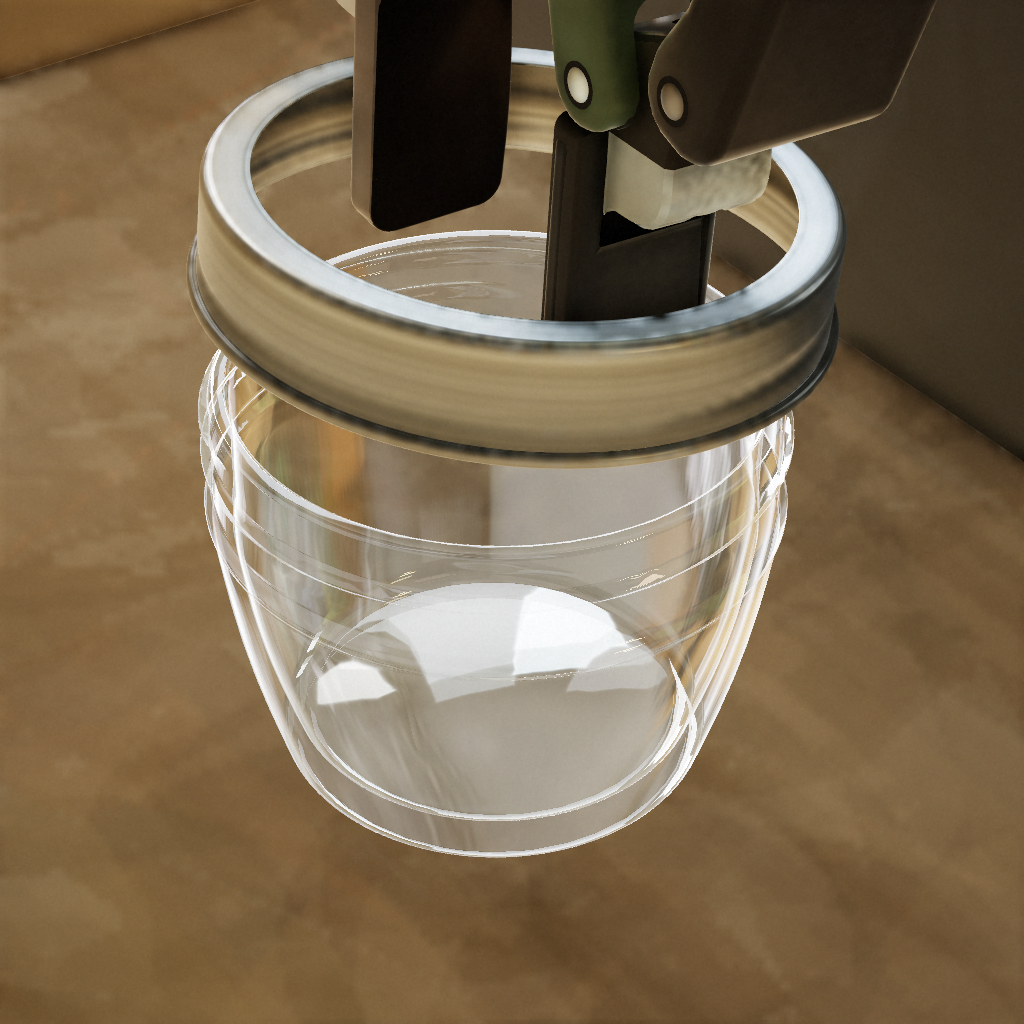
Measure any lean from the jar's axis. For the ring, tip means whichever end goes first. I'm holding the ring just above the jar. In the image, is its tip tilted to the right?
No
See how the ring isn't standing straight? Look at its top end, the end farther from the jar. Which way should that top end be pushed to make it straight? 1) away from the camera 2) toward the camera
2
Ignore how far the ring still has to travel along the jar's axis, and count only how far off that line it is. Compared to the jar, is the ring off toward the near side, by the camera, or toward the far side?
Toward the near side, 10.7 mm.
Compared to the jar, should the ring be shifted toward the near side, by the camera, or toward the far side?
Toward the far side, 10.7 mm.
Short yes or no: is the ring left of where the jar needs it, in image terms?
No
